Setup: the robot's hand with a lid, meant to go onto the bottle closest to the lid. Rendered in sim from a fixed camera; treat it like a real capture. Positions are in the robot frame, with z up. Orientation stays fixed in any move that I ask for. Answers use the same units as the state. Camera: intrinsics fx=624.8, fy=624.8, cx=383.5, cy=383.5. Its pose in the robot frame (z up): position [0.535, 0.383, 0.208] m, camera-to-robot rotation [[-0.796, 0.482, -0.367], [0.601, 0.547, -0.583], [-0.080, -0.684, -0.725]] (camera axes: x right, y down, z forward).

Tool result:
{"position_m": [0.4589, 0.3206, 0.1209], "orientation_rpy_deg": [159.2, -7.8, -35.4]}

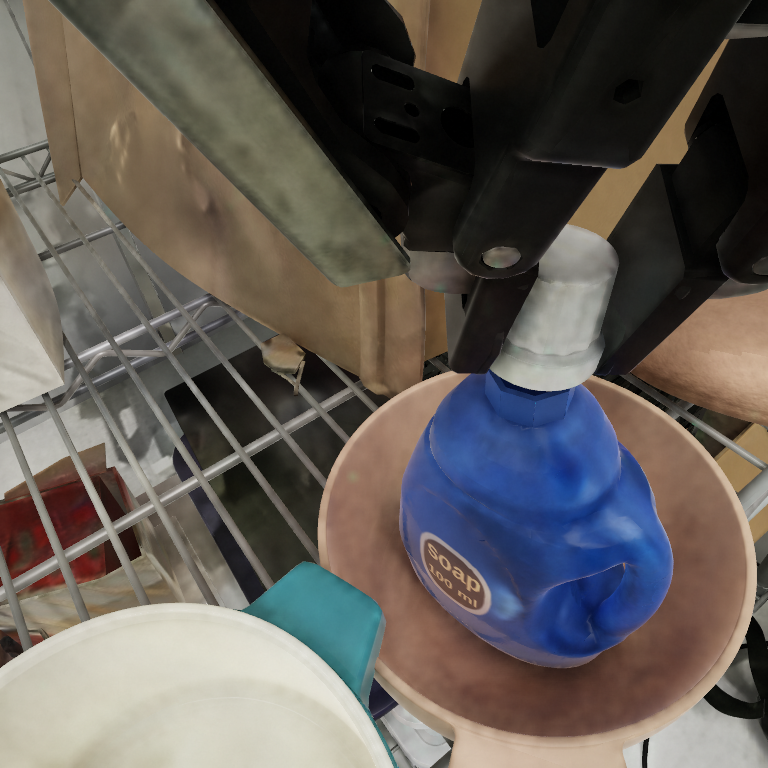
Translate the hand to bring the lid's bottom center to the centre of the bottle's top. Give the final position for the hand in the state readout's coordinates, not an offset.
[0.4562, 0.3178, 0.1117]
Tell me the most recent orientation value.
[159.2, -7.8, -35.4]
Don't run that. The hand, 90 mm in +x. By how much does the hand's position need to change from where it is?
[0.0900, 0.0000, 0.0000]
